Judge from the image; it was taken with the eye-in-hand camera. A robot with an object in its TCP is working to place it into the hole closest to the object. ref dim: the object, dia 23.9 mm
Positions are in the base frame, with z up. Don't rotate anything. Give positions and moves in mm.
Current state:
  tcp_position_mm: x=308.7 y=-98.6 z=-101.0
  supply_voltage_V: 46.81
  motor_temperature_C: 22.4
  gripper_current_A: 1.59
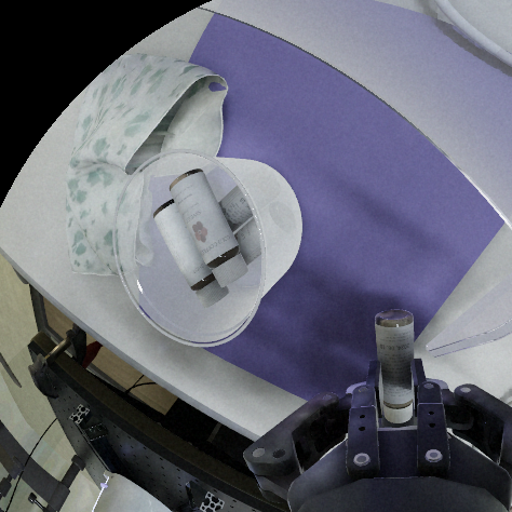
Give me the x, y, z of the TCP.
x=308.7 y=-98.6 z=-101.0
